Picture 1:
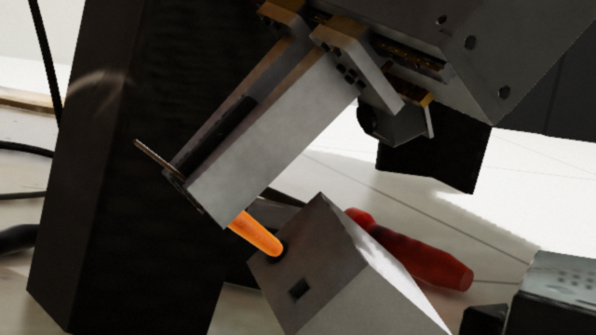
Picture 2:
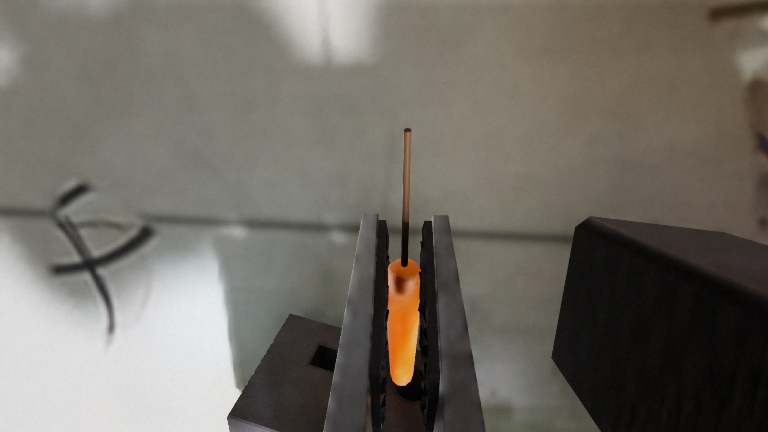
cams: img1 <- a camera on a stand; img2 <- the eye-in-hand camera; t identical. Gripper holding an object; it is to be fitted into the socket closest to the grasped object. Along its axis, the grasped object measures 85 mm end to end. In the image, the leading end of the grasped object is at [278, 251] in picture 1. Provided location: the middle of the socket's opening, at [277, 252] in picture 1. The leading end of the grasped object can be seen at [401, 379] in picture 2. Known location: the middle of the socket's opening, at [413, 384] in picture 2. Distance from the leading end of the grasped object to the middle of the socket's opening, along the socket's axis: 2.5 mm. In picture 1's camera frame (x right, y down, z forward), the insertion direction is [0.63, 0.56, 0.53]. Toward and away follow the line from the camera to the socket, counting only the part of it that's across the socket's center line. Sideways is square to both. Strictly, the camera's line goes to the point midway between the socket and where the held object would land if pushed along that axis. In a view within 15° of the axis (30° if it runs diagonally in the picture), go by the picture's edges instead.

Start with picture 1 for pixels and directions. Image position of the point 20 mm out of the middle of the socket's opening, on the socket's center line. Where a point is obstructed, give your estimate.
[245, 225]
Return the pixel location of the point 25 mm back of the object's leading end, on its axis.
[238, 220]
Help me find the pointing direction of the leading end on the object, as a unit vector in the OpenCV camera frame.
[0.62, 0.51, 0.60]
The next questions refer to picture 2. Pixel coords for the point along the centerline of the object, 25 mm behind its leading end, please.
[402, 322]
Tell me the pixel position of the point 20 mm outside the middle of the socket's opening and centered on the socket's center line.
[420, 342]
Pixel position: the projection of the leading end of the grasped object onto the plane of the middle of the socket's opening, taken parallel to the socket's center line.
[400, 384]
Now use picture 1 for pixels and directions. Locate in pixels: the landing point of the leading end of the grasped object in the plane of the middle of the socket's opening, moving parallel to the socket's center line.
[282, 254]
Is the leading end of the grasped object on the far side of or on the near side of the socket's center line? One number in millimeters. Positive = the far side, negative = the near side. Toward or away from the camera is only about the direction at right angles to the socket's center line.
-4.0
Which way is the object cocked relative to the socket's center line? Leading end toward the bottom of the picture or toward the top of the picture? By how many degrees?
2° up
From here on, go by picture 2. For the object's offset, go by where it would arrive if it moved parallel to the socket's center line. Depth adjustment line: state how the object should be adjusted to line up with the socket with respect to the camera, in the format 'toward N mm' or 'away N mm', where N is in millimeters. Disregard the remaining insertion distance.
away 0.8 mm
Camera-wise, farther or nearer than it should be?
Nearer
